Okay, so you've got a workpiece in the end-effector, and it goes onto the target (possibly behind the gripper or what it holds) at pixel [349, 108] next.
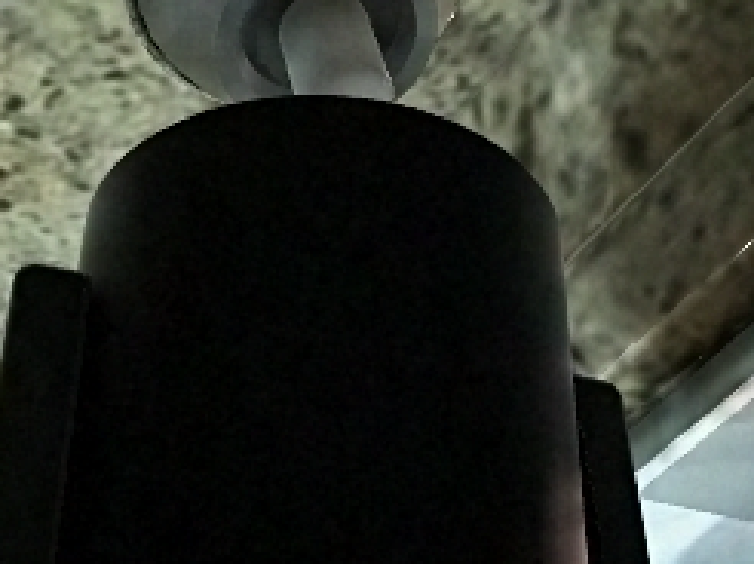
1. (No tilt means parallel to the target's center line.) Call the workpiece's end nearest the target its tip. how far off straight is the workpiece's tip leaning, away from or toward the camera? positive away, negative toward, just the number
-4°

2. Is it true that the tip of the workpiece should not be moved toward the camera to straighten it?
Yes

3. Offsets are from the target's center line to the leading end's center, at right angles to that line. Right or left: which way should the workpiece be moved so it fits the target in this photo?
right

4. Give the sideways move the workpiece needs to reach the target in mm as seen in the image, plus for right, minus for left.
+8.2 mm

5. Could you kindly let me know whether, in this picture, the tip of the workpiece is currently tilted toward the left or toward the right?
The tip is tilted toward the right.

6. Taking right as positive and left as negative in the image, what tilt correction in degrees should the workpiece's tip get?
-14°

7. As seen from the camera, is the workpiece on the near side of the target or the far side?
near

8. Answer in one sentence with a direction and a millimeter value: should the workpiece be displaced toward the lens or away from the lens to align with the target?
It should be displaced 3.6 mm away from the lens.
